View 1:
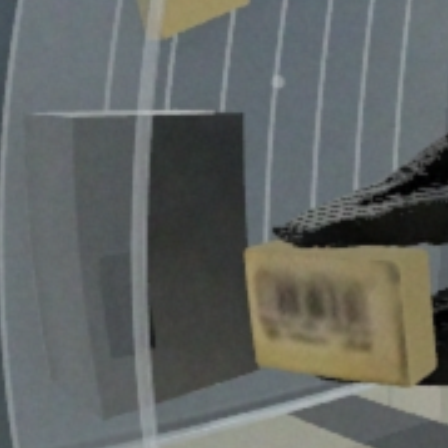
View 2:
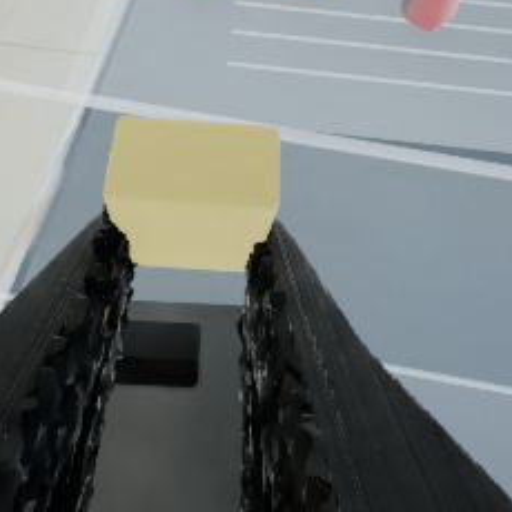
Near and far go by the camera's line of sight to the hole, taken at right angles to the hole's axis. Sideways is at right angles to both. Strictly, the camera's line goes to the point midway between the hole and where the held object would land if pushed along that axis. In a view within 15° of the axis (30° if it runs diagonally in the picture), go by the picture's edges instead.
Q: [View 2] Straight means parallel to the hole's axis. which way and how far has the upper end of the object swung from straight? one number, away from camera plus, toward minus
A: -15°

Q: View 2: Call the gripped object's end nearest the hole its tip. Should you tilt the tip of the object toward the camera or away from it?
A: toward

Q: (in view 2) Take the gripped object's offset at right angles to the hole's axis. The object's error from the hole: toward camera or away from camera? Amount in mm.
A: Toward camera, 5.0 mm.

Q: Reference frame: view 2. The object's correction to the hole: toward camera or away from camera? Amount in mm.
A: Away from camera, 5.0 mm.

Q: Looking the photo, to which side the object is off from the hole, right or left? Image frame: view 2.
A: Right

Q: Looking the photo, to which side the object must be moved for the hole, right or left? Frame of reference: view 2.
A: Left
